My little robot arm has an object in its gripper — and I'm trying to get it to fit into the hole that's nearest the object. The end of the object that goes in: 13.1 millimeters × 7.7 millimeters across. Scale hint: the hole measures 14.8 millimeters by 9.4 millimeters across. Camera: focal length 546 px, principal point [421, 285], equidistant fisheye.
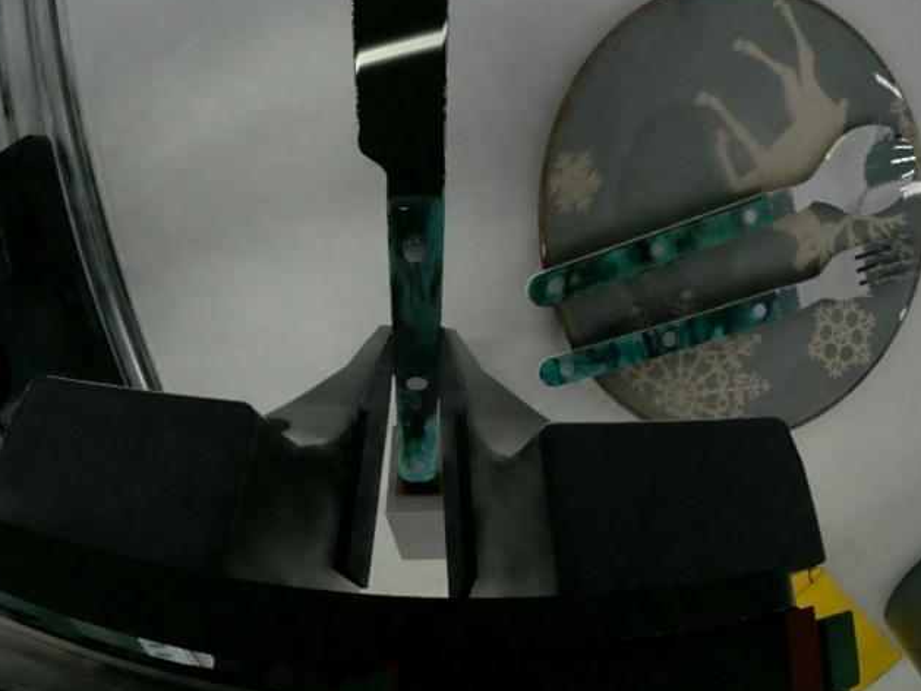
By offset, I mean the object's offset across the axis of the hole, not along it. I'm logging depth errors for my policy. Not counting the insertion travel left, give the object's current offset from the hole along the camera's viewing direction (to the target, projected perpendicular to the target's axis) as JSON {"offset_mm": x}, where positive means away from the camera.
{"offset_mm": 1.2}

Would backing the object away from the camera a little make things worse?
Yes

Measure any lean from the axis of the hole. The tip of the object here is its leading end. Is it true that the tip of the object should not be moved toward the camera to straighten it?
No

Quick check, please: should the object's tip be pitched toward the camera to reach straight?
Yes

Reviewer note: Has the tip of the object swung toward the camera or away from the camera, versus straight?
The tip has swung 5° away from the camera.

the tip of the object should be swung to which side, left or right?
right
